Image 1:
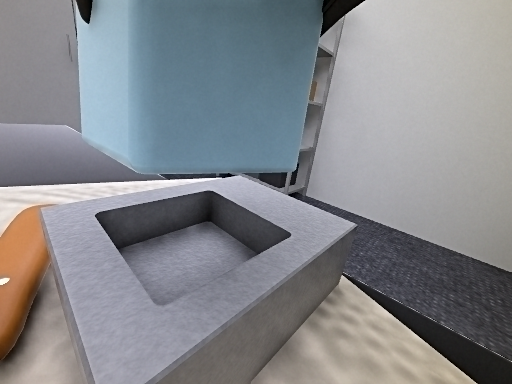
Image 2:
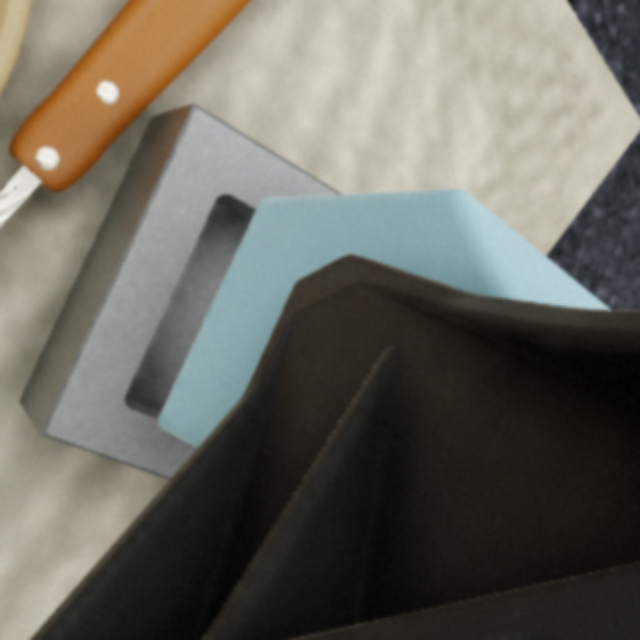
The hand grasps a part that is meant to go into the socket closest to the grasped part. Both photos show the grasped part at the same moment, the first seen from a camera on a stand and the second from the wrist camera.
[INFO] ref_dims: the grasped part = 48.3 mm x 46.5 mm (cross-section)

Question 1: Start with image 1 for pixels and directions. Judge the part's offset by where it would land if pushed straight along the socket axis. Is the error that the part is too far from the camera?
No

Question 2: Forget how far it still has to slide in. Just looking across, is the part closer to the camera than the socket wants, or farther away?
closer

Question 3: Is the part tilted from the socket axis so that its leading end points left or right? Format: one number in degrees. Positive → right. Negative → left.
-2

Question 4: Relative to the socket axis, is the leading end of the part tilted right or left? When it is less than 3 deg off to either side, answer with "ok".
ok

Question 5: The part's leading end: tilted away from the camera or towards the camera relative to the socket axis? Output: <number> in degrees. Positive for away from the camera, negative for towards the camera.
-7

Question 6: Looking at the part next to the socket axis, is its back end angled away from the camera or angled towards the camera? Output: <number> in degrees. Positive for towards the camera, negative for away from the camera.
-7

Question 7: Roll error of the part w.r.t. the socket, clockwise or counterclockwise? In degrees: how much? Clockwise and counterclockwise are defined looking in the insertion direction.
Clockwise, 2 deg

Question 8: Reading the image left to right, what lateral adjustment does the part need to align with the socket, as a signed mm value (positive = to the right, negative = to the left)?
+2.2 mm

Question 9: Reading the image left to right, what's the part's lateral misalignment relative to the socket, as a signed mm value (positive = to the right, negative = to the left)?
-2.2 mm
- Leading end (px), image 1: (190, 158)
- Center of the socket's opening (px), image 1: (195, 224)
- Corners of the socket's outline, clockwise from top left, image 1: (92, 213), (210, 189), (294, 234), (158, 309)
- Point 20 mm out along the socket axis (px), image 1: (197, 170)
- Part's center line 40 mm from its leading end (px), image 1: (200, 6)
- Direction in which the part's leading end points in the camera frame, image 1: [-0.14, 0.96, 0.23]
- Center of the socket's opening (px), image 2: (265, 341)
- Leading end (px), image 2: (298, 356)
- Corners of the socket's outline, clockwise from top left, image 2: (220, 189), (391, 285), (305, 476), (120, 405)
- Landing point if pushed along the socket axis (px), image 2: (252, 339)
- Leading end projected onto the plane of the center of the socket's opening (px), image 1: (188, 227)

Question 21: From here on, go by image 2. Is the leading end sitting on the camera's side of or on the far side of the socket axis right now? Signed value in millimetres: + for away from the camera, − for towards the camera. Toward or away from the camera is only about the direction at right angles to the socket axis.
-3.2

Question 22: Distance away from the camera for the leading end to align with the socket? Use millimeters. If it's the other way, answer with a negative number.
3.2

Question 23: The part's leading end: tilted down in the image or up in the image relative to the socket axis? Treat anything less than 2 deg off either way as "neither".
Down
